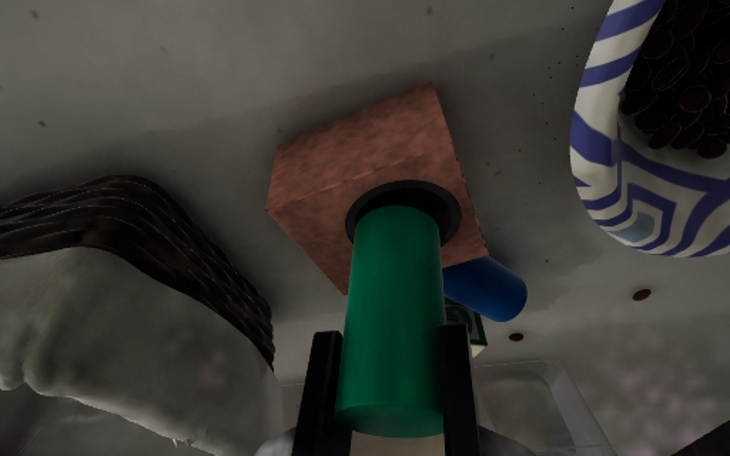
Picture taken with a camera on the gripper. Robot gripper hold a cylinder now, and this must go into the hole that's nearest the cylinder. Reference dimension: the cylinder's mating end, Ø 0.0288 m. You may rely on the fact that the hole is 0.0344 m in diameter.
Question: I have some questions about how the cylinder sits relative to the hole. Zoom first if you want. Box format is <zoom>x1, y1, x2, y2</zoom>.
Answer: <zoom>200, 56, 600, 456</zoom>
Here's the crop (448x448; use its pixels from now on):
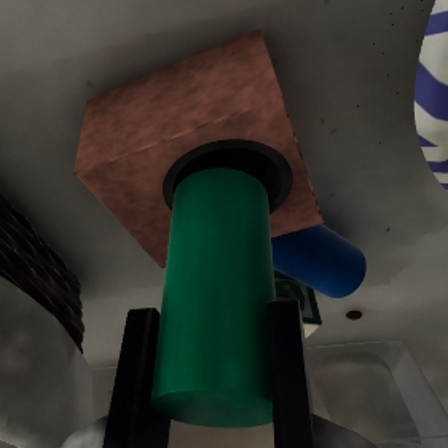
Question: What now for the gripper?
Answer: Swing the cylinder's tail end 7° right, pivoting on its leading end. Shift the cylinder 2.6 mm right. Then guide it straight in.
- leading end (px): x=220, y=199
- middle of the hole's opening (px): x=227, y=189
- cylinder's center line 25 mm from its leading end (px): x=218, y=270
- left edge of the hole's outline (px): x=173, y=196
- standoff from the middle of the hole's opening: 4.3 mm
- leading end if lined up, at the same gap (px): x=229, y=199
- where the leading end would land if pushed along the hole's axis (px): x=219, y=189
